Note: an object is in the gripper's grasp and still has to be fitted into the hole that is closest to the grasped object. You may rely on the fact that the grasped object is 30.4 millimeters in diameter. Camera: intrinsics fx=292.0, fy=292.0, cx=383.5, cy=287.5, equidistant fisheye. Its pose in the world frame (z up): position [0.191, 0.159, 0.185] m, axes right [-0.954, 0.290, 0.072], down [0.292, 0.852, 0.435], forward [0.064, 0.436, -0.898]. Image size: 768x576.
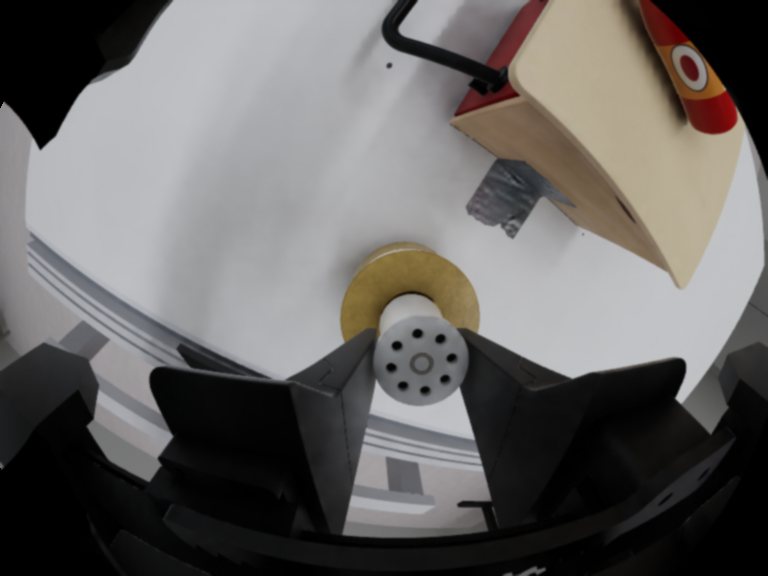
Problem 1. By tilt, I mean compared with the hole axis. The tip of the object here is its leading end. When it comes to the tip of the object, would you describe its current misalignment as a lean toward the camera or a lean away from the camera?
Away

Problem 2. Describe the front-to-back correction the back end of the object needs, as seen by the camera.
Leaning away from the camera

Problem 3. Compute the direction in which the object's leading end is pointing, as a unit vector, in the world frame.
[0.01, 0.37, -0.93]

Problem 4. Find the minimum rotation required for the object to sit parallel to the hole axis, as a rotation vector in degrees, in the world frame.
[-3, 0, 0]
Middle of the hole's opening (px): (411, 322)
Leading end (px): (411, 324)
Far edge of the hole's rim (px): (418, 350)
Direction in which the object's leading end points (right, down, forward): [0.03, -0.09, 1.00]
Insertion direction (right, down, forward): [0.02, -0.15, 0.99]
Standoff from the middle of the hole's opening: 3.1 mm
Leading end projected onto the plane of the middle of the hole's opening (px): (410, 323)
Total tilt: 3°
